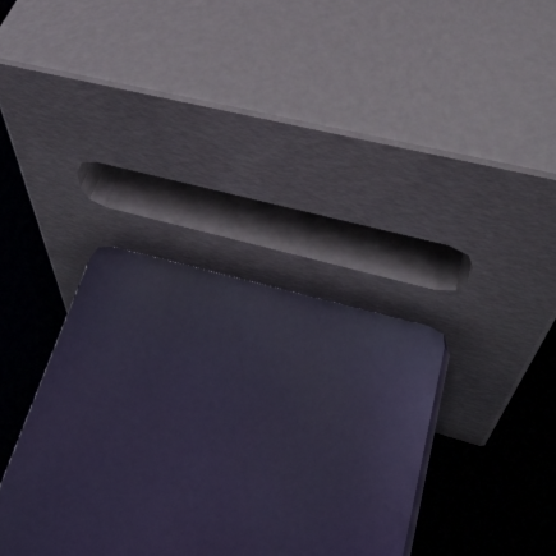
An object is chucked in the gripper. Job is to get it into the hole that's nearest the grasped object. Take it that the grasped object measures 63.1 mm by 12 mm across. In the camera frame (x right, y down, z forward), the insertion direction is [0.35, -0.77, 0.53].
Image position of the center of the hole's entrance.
x=262, y=224
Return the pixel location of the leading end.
x=265, y=288
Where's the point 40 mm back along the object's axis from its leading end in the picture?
x=196, y=518
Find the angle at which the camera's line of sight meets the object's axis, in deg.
69°
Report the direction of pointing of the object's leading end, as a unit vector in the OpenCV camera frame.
[0.33, -0.85, 0.41]
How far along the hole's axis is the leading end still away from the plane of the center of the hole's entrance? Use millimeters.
1 mm
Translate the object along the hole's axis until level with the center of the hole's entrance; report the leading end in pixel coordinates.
x=266, y=284
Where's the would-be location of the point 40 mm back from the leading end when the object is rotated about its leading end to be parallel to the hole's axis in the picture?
x=192, y=509
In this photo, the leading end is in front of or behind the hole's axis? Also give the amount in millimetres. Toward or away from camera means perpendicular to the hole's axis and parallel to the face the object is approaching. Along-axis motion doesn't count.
behind, 18 mm
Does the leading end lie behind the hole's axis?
yes
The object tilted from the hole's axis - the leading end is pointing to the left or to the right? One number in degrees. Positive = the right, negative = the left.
-2
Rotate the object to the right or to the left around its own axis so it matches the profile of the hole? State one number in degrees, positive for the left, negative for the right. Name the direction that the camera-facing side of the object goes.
0
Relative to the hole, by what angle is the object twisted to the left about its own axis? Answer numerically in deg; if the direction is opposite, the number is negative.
0
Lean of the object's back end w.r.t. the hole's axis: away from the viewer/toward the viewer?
away
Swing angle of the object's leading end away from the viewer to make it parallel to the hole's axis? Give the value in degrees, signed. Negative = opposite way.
8
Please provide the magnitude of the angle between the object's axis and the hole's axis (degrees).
8°
